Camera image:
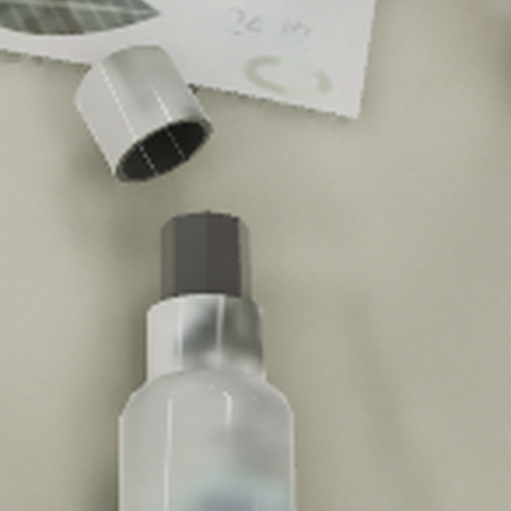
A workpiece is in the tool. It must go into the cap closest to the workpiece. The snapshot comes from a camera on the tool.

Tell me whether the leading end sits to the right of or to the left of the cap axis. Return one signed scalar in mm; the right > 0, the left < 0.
-0.8
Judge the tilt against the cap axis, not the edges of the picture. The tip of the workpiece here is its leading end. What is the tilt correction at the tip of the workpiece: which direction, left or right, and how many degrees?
Left, 27°
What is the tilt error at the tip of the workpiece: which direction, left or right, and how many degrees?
Right, 27°
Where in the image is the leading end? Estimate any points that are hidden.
[204, 228]
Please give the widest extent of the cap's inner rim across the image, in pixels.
93
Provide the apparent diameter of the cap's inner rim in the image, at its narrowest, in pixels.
38
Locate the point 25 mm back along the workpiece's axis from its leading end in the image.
[206, 336]
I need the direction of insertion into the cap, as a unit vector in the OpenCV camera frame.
[-0.45, -0.86, 0.24]
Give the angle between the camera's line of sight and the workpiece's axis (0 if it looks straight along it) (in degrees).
67
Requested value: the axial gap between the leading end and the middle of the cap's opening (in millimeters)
21.4
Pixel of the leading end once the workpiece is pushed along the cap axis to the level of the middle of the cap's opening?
[161, 153]
